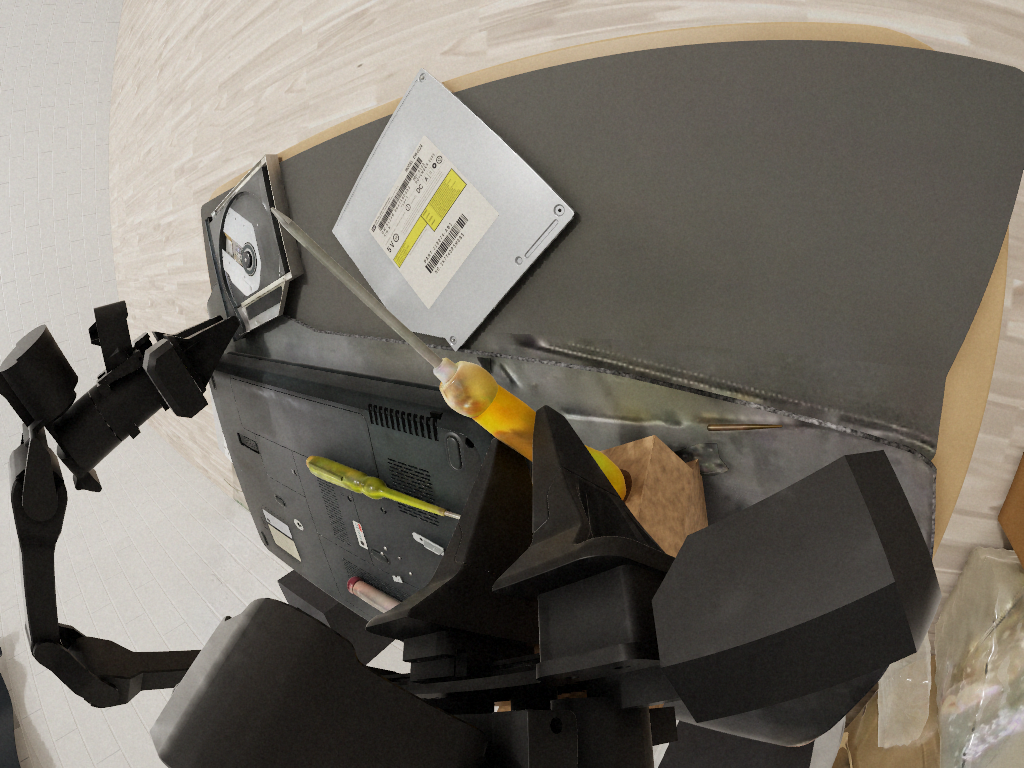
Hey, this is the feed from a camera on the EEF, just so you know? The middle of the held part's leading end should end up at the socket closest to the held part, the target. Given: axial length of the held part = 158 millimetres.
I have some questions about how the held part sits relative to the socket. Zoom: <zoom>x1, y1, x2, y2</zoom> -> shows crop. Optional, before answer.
<zoom>450, 360, 670, 580</zoom>
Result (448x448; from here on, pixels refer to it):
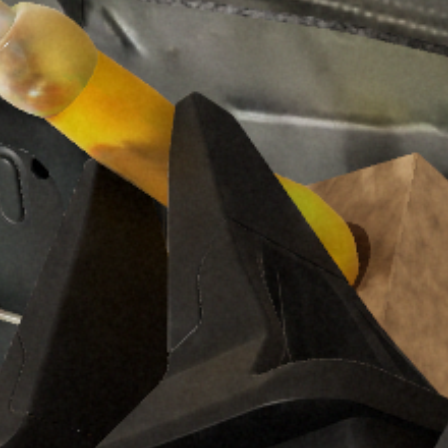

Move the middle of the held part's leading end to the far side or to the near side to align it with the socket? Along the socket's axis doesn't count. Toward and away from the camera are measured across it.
far side

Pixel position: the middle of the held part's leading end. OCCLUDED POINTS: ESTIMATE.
[335, 278]

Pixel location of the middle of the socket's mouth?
[324, 270]

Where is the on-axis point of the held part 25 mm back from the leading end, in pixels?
[248, 212]

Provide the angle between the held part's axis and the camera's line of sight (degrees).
51°

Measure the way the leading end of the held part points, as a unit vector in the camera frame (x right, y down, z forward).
[0.73, 0.59, 0.35]

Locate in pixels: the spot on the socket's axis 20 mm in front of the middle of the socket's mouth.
[257, 221]

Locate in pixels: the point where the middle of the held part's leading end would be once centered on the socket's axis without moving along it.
[318, 266]

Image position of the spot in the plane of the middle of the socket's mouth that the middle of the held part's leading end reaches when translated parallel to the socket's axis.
[341, 283]

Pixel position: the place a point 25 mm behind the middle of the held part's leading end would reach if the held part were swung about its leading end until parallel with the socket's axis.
[247, 214]

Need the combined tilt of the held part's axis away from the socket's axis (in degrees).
1°
